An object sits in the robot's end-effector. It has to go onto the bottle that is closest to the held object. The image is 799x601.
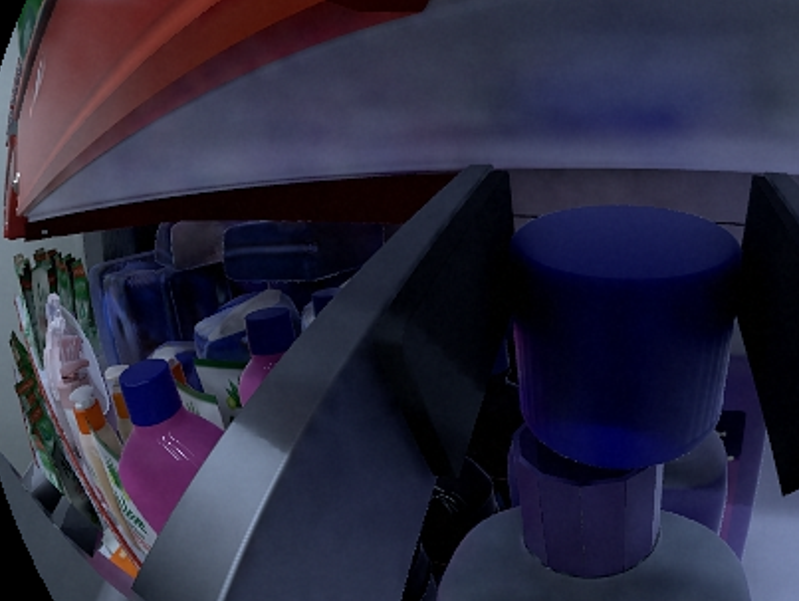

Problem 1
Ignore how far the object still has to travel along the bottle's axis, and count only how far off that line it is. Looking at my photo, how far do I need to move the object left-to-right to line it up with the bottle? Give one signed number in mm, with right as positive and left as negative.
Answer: -7.1 mm
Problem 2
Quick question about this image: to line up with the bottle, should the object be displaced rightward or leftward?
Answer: It should be displaced leftward.
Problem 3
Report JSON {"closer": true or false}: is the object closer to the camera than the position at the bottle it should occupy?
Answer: {"closer": true}
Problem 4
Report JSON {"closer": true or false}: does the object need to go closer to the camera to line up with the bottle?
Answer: {"closer": false}
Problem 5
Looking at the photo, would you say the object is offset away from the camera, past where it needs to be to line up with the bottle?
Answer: No
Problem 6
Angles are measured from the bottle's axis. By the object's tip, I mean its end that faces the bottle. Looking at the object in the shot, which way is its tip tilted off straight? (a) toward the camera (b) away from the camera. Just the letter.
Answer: b
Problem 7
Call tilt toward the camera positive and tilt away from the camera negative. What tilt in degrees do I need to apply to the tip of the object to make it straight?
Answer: +11°
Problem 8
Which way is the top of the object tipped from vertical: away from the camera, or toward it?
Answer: toward
